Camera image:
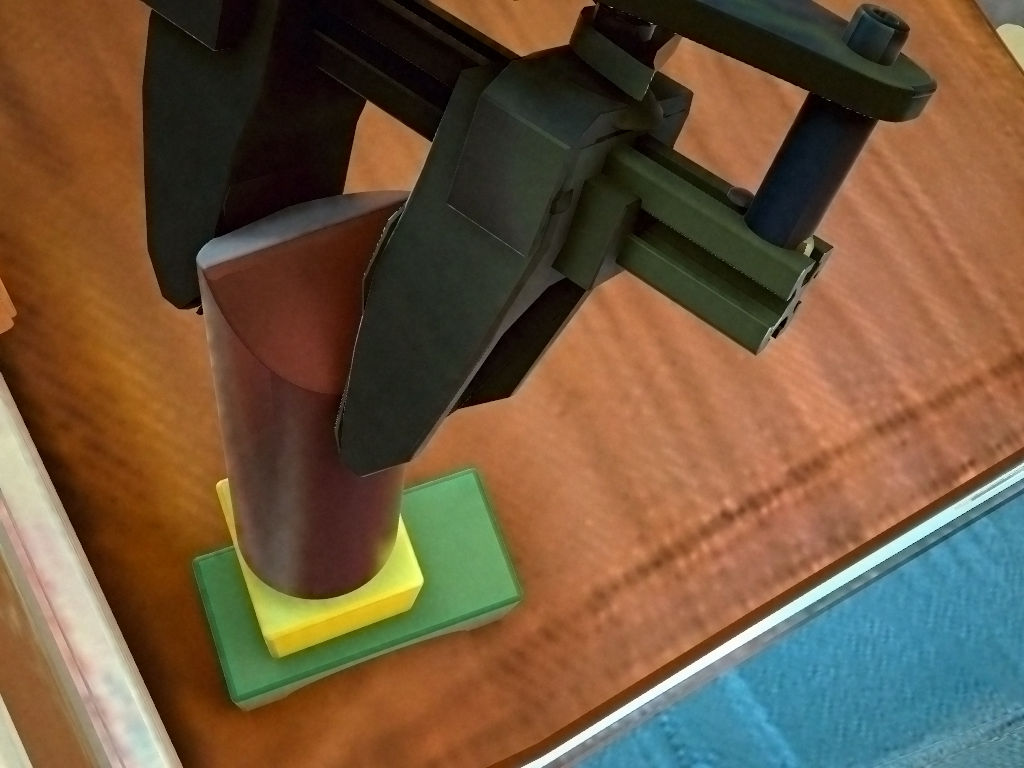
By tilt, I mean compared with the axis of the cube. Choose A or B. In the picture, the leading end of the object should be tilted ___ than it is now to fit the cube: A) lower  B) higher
B
